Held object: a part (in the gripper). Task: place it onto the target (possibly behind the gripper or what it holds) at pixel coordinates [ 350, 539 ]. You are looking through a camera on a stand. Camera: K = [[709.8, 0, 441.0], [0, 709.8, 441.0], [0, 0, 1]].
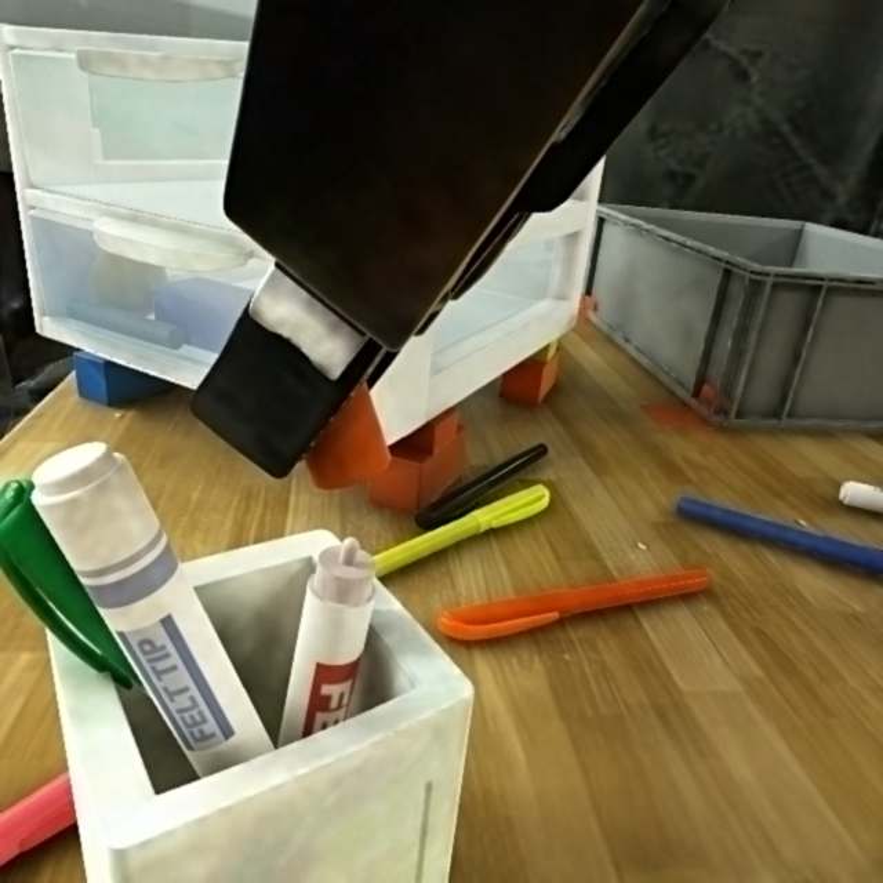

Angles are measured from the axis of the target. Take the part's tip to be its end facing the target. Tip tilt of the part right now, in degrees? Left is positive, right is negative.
-20°

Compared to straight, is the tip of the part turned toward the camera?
Yes

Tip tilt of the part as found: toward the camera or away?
As found, the tip is tilted 6° toward the camera.
